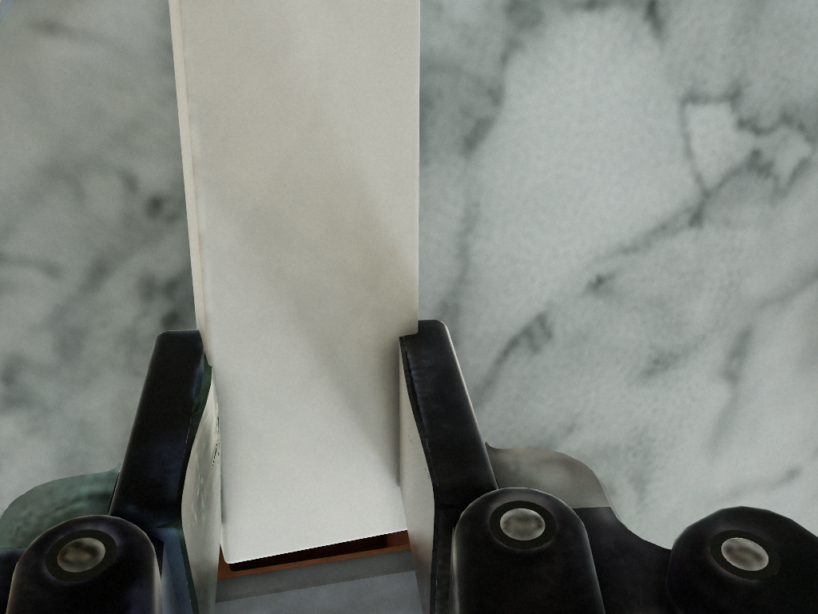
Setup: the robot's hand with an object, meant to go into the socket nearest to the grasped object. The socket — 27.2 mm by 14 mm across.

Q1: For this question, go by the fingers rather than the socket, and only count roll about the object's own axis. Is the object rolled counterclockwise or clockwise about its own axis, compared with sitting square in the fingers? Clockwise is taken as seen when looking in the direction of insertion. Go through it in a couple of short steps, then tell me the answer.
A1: Across its leading end, its midline runs from [218, 538] to [403, 504]
Square in the fingers, that would run from [217, 527] to [407, 515]
So it's rolled about 12° counterclockwise
Final answer: counterclockwise
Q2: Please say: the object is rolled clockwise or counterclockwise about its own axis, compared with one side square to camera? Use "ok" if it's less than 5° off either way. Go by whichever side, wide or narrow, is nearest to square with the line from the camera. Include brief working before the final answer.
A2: Across its leading end, its midline runs from [218, 538] to [403, 504]
Square to the camera, that would run from [217, 527] to [407, 515]
So it's rolled about 12° counterclockwise
Final answer: counterclockwise
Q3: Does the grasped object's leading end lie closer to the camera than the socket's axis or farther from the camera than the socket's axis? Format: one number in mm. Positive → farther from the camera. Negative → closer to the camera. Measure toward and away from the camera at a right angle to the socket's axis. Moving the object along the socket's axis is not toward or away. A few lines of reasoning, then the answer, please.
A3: Leading end at [313, 521], socket at [313, 532]
Gap along the axis ≈ 10.1 mm
Pushed straight in, it lands at [315, 581]
Its miss has a component of 49.2 px closer to the camera
Scale that way ≈ 3.91 px/mm
Offset = 49.2 / 3.91 = 12.6 mm
Final answer: -12.6
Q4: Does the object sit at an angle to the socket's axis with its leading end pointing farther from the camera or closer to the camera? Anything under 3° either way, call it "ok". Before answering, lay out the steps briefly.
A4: If it were straight, the object would be seen about 57° from end-on
It's seen about 56° from end-on
Its rear end leans 57 - 56 = 1° closer to the camera, so its leading end points farther from the camera
Final answer: ok
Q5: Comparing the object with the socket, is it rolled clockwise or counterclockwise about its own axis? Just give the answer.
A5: counterclockwise
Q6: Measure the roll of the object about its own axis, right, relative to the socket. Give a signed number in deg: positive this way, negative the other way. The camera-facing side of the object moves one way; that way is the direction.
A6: 3
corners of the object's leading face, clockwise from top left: [212, 512], [389, 481], [418, 530], [225, 567]
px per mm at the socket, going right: 6.4
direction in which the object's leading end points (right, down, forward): [0.00, 0.93, 0.36]
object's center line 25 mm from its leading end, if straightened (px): [309, 357]
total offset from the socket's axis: 12.6 mm
